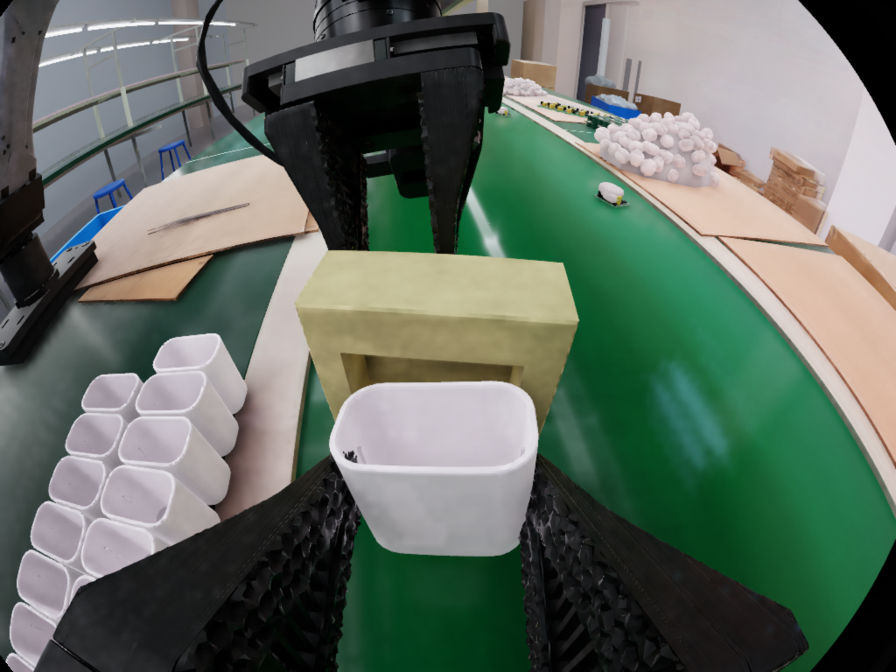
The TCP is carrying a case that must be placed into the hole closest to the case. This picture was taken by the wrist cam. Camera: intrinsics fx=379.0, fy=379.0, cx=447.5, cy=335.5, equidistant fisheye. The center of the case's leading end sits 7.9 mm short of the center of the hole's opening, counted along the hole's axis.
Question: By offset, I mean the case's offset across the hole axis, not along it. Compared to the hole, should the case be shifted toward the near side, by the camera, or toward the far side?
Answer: Toward the near side, 0.8 mm.
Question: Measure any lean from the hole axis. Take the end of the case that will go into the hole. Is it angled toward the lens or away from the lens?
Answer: Away from the lens
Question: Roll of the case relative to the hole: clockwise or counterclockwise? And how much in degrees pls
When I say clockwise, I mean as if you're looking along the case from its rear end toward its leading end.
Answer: 6.5° counterclockwise
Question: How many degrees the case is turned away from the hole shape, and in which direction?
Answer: 6.5° counterclockwise
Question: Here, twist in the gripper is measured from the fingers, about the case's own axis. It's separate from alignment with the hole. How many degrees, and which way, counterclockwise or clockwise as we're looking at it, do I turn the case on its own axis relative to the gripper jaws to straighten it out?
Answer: 7.2 degrees clockwise
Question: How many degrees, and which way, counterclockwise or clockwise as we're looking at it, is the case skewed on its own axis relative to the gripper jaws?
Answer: 7.2 degrees counterclockwise
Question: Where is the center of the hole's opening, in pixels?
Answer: (431, 411)
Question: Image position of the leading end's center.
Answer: (445, 438)
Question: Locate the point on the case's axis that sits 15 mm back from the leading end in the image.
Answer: (441, 482)
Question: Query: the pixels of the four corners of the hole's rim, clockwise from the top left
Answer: (339, 352), (524, 366), (502, 454), (365, 442)
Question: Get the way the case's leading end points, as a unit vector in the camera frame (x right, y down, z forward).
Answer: [0.07, -0.56, 0.83]
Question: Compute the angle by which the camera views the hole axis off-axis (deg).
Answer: 55.0
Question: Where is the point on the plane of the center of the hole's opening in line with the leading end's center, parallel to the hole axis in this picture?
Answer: (448, 415)
